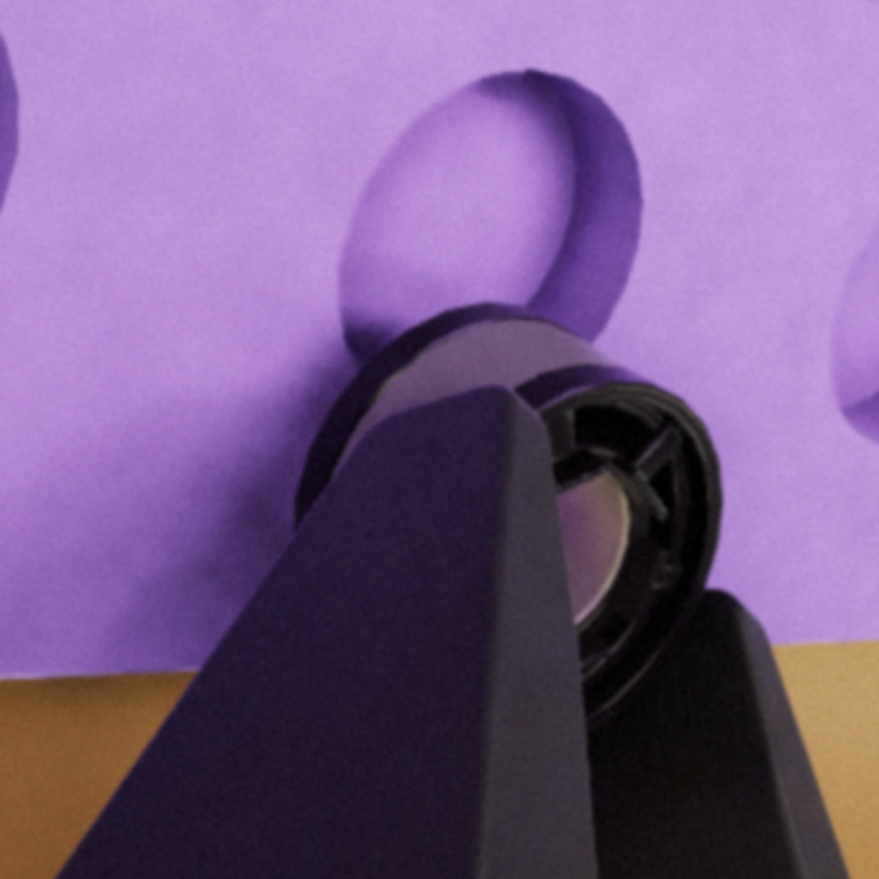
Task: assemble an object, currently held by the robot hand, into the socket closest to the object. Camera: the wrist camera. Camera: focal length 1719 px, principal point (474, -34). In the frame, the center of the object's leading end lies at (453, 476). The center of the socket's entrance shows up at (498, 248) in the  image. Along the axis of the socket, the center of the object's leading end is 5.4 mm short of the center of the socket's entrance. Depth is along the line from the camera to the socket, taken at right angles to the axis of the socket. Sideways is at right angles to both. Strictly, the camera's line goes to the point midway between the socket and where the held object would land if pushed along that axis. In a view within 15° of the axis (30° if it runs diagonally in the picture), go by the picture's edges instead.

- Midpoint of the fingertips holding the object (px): (549, 509)
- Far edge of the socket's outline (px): (603, 330)
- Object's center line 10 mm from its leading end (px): (539, 543)
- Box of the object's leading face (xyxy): [292, 301, 596, 648]
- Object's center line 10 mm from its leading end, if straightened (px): (536, 545)
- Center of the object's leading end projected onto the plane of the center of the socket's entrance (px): (412, 443)

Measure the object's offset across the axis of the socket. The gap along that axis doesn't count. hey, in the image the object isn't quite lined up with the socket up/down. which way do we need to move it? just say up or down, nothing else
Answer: up

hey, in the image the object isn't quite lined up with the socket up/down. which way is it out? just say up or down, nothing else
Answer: down
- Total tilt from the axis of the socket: 1°
